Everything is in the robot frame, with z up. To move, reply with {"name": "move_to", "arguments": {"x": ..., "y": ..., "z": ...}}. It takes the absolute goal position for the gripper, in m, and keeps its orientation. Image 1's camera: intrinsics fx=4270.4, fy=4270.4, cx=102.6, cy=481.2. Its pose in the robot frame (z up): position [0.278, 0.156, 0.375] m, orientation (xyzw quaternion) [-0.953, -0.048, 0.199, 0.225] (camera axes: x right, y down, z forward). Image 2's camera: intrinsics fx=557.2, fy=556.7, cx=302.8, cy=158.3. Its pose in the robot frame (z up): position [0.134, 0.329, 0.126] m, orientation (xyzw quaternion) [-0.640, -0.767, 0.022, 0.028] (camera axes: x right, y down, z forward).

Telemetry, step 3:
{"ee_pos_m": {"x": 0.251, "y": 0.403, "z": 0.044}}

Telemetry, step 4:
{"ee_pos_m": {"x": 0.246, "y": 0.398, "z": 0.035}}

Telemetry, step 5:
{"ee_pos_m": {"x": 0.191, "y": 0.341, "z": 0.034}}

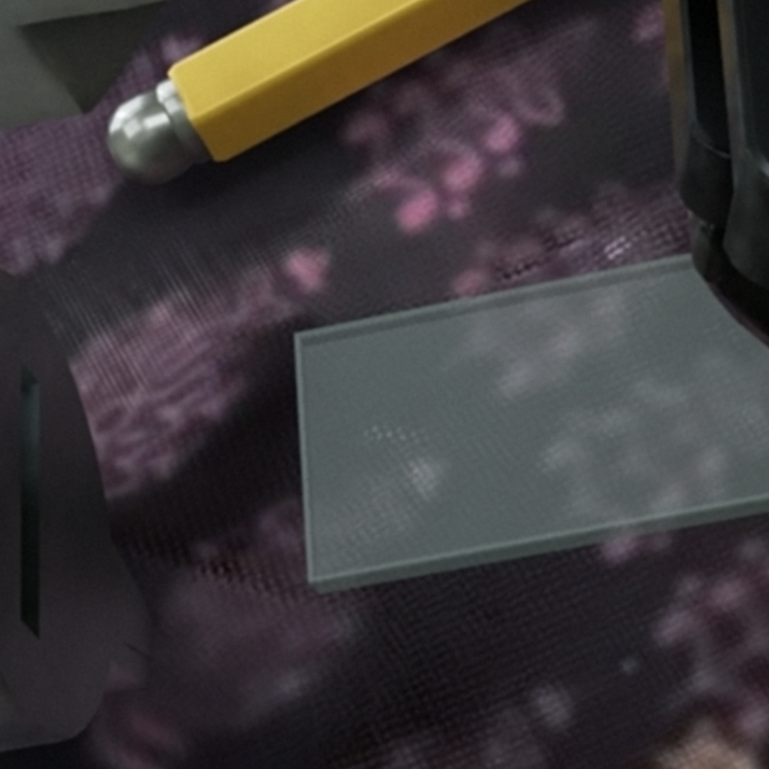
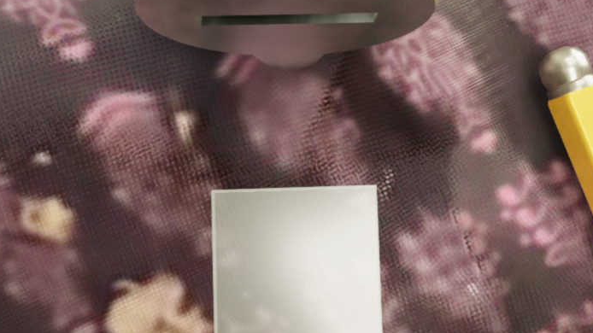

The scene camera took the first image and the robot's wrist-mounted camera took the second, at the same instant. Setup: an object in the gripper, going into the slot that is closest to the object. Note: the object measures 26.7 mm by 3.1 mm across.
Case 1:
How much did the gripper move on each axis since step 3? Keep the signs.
{"x": -0.060, "y": -0.062, "z": -0.010}
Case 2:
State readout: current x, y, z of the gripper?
{"x": 0.191, "y": 0.341, "z": 0.034}
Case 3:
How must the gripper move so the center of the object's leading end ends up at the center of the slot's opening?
{"name": "move_to", "arguments": {"x": 0.165, "y": 0.335, "z": 0.038}}
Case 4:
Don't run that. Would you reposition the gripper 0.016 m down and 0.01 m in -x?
{"name": "move_to", "arguments": {"x": 0.181, "y": 0.341, "z": 0.018}}
